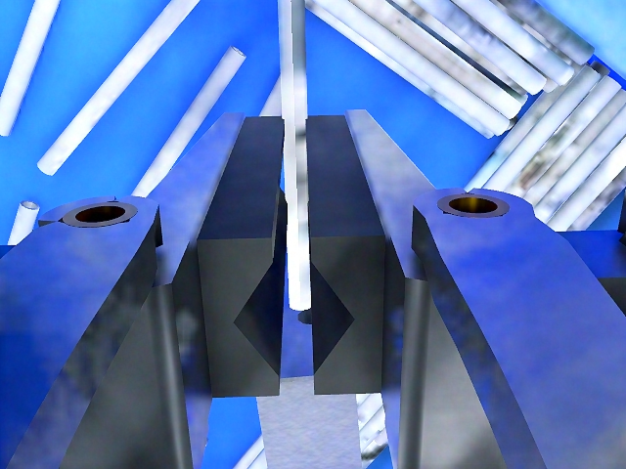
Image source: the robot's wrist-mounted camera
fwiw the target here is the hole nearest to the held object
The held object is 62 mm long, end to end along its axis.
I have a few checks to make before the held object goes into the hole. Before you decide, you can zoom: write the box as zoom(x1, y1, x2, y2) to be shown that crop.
zoom(210, 170, 410, 370)
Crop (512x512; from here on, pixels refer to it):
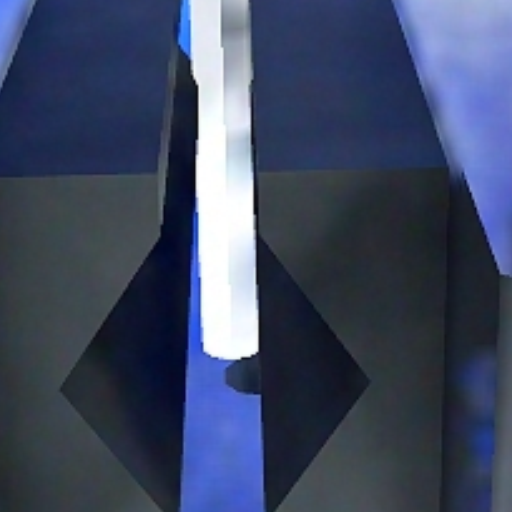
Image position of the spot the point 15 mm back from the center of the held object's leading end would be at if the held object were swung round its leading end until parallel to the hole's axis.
[213, 181]
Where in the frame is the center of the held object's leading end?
[232, 344]
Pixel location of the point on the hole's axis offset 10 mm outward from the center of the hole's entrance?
[255, 267]
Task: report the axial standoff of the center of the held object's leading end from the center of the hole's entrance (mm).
3.2
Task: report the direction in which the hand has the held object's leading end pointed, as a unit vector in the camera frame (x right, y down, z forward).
[0.02, 0.93, 0.37]
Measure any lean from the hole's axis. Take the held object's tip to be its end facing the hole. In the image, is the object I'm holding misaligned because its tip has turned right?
No
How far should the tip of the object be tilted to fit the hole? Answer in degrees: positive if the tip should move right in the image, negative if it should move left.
+4.1°
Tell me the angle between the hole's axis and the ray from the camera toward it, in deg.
58.9
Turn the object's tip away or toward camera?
away
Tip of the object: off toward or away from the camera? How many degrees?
Toward, 1.9°
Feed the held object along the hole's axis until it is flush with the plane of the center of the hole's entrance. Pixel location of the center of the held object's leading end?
[236, 377]
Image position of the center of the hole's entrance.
[266, 372]
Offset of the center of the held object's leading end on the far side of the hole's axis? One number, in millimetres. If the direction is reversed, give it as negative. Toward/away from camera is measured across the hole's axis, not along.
-0.3
